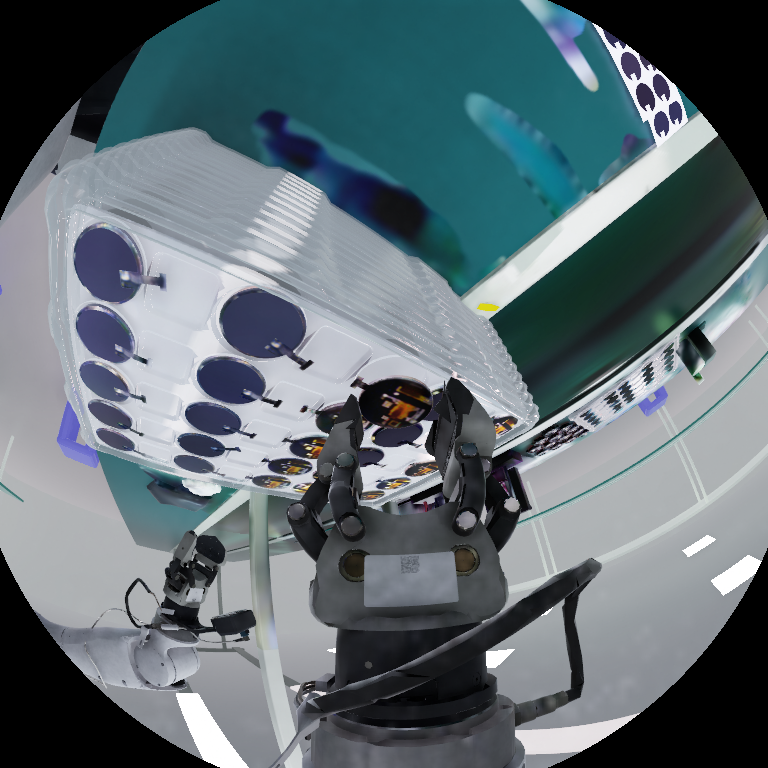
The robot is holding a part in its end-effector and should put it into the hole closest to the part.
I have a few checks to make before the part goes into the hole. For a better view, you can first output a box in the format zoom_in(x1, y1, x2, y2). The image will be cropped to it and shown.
zoom_in(320, 300, 480, 460)
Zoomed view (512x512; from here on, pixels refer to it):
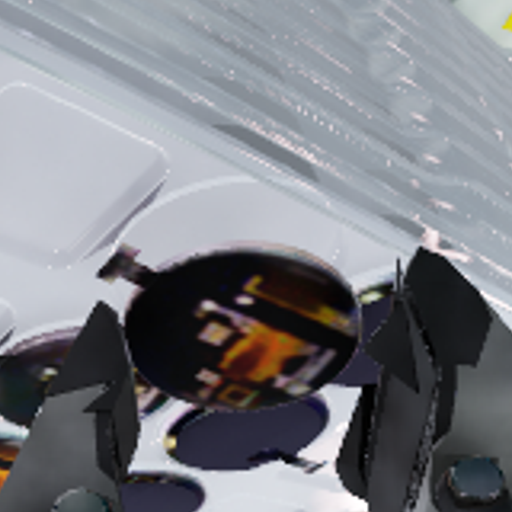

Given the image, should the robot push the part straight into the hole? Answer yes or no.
No. Swing the part's back end 7 degrees right and 9 degrees away from the camera, pivoting on its leading end. Then push it straight in.

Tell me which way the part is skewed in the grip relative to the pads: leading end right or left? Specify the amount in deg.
Hard to tell from this view: somewhere between 18 degrees left and 18 degrees right. I'd look again from closer, or from another side.

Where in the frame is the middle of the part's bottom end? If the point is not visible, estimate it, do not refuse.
(241, 326)

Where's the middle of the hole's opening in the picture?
(229, 267)

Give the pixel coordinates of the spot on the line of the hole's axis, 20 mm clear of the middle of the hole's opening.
(247, 350)

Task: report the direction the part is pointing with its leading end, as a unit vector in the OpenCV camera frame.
[-0.01, -0.69, 0.72]

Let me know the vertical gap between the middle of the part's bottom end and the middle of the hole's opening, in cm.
1.5 cm

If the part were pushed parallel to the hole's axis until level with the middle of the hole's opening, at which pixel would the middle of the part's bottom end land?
(228, 266)

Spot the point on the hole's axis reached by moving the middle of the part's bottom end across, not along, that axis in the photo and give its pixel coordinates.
(242, 328)
